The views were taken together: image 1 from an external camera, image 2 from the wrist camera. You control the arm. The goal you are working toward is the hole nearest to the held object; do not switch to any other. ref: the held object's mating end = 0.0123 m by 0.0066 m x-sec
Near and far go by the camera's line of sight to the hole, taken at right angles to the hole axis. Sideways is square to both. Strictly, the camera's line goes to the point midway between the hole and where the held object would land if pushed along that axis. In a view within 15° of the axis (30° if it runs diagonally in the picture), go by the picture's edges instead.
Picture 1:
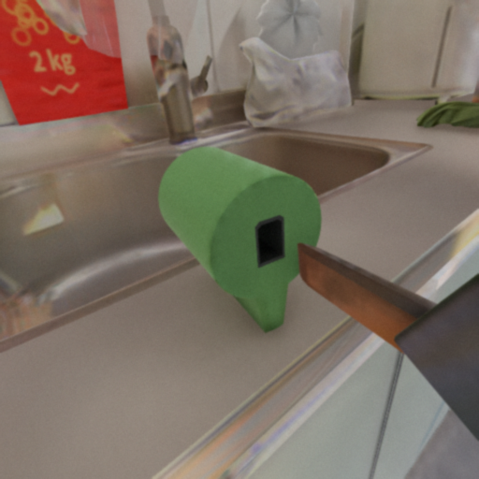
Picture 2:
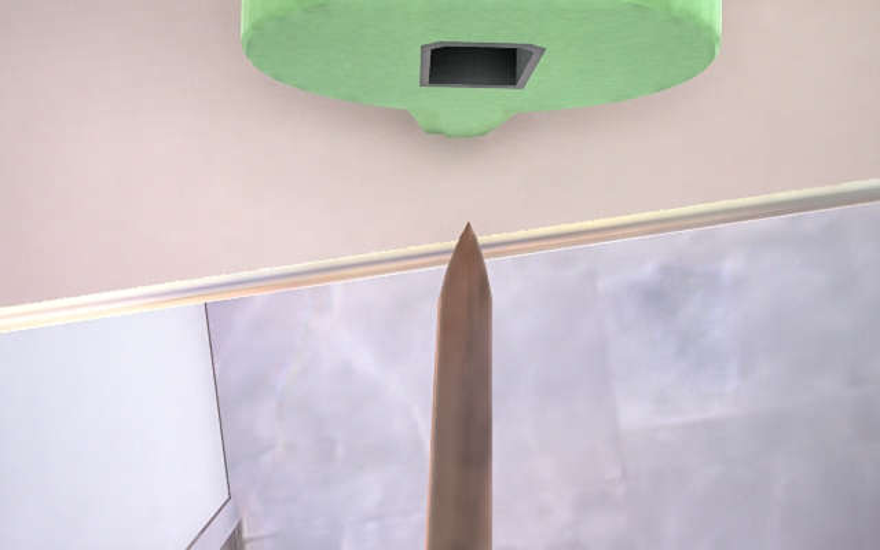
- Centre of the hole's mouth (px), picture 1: x=270, y=241
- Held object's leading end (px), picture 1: x=298, y=257
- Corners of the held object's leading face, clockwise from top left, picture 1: x=295, y=242, x=298, y=240, x=301, y=272, x=297, y=274
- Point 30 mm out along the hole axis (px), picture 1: x=325, y=279
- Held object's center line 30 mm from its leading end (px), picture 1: x=372, y=300
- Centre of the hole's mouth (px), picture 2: x=477, y=67
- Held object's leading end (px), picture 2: x=465, y=228
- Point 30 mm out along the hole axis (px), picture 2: x=473, y=333
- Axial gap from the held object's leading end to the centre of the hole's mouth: 18 mm
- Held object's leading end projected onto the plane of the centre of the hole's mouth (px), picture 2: x=468, y=61
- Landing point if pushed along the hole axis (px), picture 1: x=267, y=236
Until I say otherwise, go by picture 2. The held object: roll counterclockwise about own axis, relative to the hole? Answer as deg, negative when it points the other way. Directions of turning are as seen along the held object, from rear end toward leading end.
0
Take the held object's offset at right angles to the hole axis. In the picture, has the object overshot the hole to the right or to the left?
It has overshot to the left.
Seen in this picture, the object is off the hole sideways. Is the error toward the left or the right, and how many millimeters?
Toward the left, 1 mm
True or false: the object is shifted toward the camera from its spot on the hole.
True
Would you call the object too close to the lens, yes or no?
Yes
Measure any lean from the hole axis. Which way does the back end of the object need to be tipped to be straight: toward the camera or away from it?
The back end needs to be tipped away from the camera.
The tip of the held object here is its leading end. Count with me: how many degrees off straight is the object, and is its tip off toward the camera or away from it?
6 degrees, away from the camera.
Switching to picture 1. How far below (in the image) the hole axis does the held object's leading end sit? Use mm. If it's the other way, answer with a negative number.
-1
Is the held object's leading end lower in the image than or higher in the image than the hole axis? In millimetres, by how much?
Higher, 1 mm
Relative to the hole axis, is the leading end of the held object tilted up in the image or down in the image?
Down
